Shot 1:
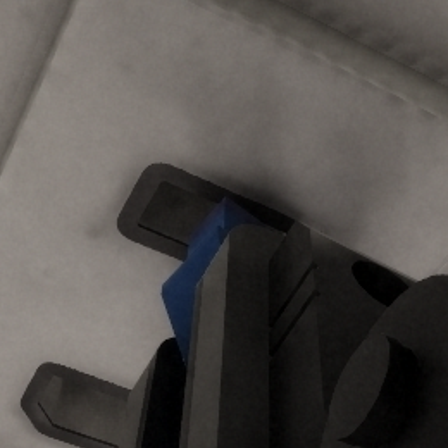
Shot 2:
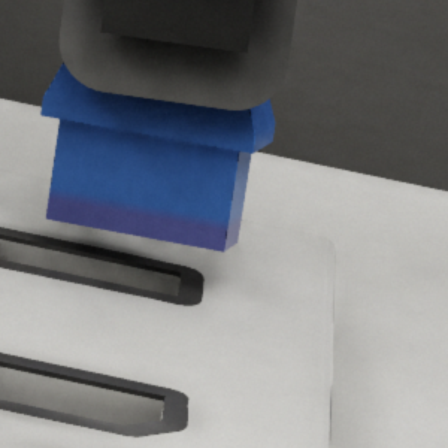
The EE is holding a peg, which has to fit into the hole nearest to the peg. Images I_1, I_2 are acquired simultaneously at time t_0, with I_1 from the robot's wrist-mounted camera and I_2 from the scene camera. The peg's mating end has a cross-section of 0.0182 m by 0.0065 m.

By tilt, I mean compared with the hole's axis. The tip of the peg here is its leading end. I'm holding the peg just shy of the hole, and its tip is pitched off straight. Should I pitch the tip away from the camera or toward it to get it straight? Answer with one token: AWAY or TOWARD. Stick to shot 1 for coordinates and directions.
TOWARD

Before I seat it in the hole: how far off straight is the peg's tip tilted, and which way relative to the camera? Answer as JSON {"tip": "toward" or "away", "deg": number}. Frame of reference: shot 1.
{"tip": "away", "deg": 9}

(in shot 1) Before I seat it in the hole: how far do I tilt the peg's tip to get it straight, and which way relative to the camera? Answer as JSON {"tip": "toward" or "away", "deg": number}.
{"tip": "toward", "deg": 9}

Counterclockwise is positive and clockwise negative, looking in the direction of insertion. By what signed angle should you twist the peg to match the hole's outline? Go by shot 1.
+11°

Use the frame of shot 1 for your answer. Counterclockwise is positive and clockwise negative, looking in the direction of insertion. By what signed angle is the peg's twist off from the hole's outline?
-11°

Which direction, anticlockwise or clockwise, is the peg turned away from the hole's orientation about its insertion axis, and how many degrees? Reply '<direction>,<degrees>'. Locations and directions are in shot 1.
clockwise,11

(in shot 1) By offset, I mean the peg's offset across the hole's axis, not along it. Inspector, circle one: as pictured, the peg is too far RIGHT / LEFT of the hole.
Right

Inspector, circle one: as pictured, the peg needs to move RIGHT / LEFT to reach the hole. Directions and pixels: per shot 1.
Left
